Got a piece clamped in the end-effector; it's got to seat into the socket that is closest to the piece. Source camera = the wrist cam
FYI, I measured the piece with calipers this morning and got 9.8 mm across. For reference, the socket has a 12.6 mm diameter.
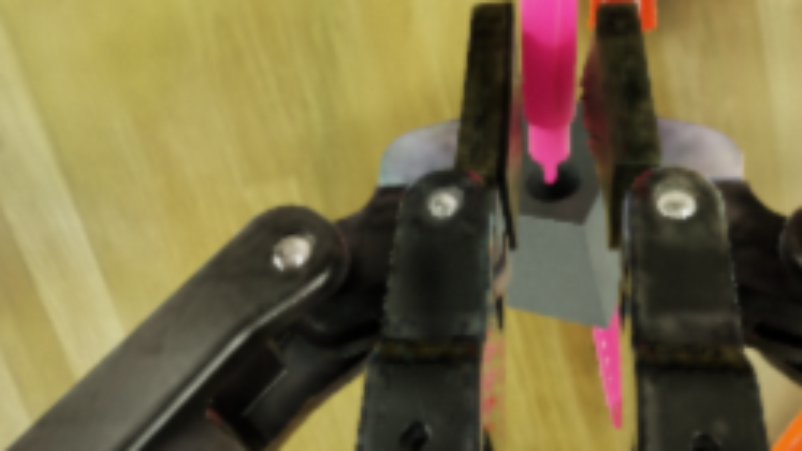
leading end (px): (550, 181)
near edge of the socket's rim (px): (559, 200)
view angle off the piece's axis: 41.2 degrees
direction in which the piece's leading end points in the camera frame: [0.04, 0.72, 0.69]
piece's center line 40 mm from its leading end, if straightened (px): (507, 13)
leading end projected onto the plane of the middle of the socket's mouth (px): (552, 189)
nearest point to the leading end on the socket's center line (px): (551, 173)

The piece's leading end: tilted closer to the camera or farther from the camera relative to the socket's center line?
farther

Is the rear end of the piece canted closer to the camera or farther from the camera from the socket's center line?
closer

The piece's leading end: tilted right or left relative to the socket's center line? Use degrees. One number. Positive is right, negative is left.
-9.0

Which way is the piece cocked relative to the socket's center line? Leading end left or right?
left

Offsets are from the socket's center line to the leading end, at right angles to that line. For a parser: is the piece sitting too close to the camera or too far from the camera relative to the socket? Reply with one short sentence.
It is too close to the camera.

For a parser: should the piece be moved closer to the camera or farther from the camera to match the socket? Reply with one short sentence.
It should be moved farther from the camera.
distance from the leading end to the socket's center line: 2 mm
